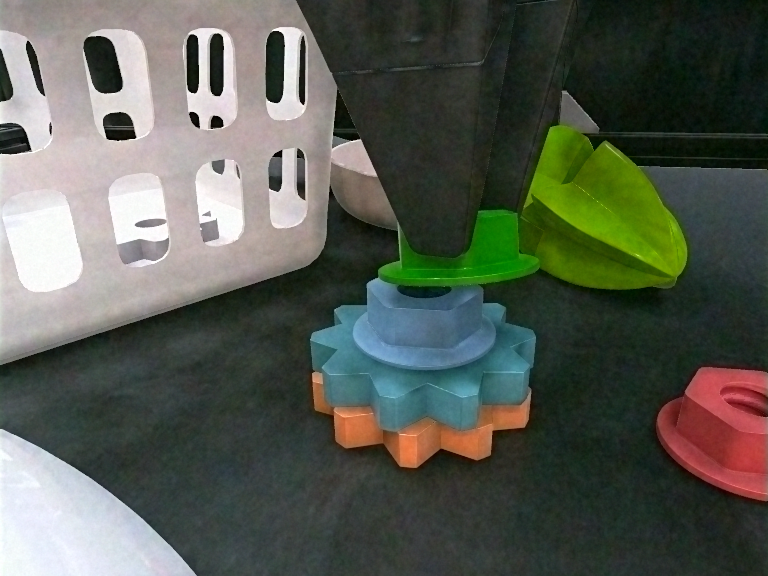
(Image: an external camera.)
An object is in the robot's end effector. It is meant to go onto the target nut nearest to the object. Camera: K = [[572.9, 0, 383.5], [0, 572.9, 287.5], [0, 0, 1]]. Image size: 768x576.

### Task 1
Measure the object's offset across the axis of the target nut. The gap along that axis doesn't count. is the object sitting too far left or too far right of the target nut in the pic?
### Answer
too far right
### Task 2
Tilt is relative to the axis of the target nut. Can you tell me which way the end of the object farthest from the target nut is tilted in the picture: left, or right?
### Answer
Left
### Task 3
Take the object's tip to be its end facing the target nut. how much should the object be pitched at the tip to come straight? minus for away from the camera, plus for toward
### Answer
-12.9°
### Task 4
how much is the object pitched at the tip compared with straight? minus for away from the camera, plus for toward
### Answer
+12.9°
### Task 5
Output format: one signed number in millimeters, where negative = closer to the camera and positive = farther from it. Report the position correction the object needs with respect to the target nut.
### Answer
6.2
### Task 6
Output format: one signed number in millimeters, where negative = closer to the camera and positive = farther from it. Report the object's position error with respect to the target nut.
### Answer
-6.2
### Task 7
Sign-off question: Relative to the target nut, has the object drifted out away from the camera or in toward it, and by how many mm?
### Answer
In toward the camera, 6.2 mm
